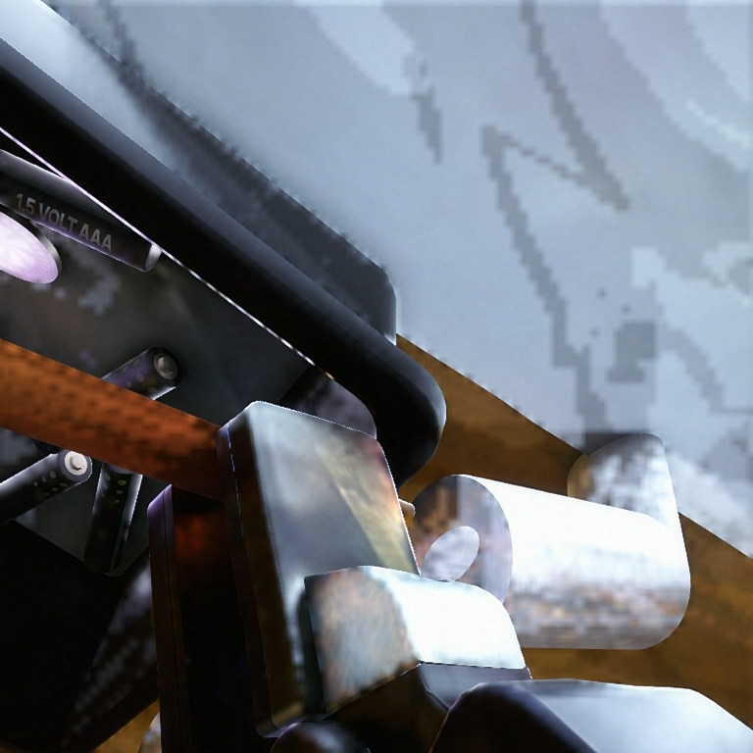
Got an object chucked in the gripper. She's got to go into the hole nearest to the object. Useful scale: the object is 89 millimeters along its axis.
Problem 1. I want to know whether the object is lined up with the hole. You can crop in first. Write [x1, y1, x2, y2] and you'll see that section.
[120, 283, 590, 753]
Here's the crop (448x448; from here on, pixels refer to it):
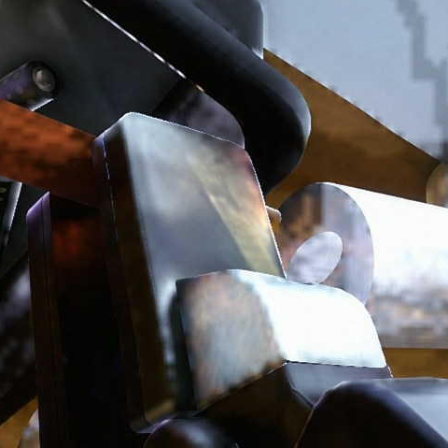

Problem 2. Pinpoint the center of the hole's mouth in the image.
(313,261)

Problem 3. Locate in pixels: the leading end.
(259,233)

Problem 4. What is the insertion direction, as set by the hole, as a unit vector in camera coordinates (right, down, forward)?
[0.76, 0.23, 0.61]

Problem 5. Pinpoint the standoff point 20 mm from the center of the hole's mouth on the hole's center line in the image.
(218,249)

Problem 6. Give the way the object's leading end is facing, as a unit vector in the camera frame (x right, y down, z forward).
[0.75, 0.38, 0.54]

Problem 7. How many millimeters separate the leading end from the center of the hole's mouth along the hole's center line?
10.7 mm

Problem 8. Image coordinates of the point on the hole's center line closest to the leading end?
(265,255)

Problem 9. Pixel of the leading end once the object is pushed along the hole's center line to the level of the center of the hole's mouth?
(307,240)

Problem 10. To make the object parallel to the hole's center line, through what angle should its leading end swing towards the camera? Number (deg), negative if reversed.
-2

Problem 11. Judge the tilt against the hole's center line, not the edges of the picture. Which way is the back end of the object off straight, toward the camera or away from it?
Away from the camera, by 2°.

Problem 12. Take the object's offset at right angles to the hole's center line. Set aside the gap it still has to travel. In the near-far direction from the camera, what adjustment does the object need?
Move it nearer the camera.

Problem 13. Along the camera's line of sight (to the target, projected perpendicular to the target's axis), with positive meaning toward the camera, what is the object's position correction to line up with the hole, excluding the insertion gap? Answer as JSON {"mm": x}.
{"mm": 2.0}

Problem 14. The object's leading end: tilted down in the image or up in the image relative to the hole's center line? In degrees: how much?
down, 9°

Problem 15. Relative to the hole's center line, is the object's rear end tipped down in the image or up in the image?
up
